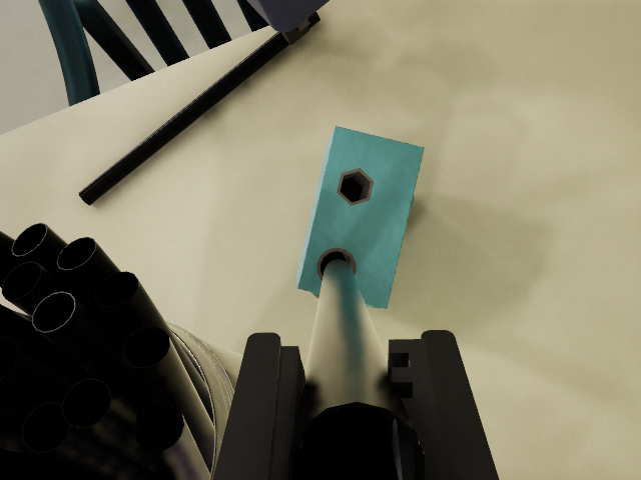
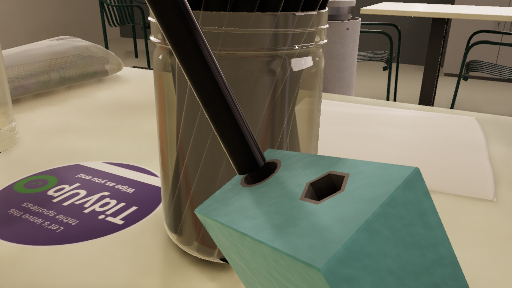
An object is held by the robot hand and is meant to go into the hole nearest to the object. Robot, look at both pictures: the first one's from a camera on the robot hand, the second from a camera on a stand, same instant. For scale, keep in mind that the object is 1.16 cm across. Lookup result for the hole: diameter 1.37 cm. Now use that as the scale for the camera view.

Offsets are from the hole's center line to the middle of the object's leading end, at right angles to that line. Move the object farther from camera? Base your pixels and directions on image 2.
No
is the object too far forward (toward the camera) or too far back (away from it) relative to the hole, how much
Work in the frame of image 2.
too far back, 1.5 mm
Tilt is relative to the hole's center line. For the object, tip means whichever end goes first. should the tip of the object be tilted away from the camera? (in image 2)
yes
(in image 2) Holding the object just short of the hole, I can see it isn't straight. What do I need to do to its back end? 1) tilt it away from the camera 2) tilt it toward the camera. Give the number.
2
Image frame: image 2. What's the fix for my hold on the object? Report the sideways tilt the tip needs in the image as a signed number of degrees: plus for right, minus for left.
3°
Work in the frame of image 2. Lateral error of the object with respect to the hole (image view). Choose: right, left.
Left
